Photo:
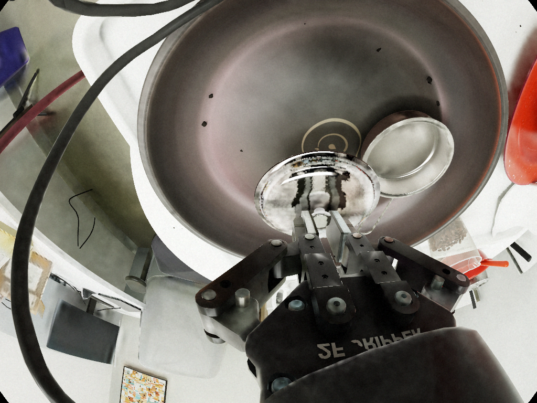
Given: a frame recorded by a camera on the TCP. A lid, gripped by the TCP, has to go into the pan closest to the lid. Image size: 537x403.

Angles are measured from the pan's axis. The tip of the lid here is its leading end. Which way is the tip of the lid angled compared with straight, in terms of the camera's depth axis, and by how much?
Away from the camera, 2°
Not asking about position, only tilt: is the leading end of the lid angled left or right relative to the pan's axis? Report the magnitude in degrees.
0°
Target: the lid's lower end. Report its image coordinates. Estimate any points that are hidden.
(318, 202)
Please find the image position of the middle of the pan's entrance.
(341, 191)
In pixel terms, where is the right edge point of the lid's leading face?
(380, 191)
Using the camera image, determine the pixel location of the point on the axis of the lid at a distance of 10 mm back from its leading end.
(319, 212)
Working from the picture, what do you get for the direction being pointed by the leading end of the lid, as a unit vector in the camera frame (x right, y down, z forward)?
[0.05, -0.75, 0.66]
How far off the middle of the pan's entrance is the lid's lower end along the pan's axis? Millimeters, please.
6.0 mm
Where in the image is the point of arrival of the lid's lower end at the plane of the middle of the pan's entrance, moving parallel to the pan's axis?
(317, 196)
